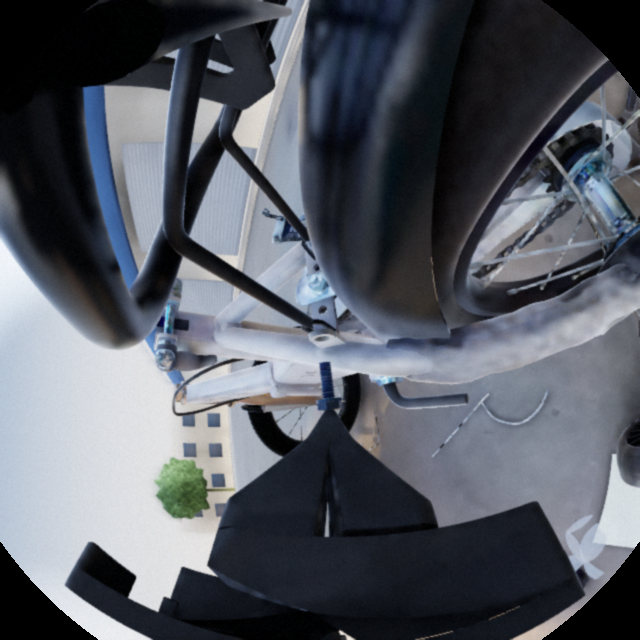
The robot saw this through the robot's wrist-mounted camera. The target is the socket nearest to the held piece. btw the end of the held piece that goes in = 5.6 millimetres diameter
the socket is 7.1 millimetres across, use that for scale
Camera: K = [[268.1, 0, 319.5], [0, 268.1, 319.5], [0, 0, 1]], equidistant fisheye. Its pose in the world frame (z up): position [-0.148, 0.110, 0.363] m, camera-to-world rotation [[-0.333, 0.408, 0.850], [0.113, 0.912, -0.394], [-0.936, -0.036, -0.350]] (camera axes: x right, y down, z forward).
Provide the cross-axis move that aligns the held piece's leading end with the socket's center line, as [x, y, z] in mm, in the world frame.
[-3.0, 0.0, 1.2]

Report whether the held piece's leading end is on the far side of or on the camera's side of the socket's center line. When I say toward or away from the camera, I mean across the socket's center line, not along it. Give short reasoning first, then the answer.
Leading end at (324, 363), socket at (322, 338)
Gap along the axis ≈ 11.0 mm
Pushed straight in, it lands at (322, 341)
Its miss has a component of 2.2 px away from the camera
Scale that way ≈ 0.7 px/mm
Offset = 2.2 / 0.7 = 3.1 mm
Answer: Far side

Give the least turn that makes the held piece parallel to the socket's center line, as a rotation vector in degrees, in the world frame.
[2, 0, 2]

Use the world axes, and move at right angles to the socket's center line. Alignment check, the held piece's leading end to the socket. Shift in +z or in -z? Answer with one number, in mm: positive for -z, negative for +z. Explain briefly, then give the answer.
Move right ≈ 0.0 mm, along [-0.37, 0.02, -0.93]
Move away from the camera ≈ -3.2 mm, along [0.93, 0.01, -0.37]
z: 0.0 × -0.93 + -3.2 × -0.37 = 1.2 mm
Answer: -1.2
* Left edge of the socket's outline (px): (314, 339)
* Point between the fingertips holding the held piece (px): (329, 420)
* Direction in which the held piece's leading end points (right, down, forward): [-0.11, -0.92, 0.36]
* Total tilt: 2°
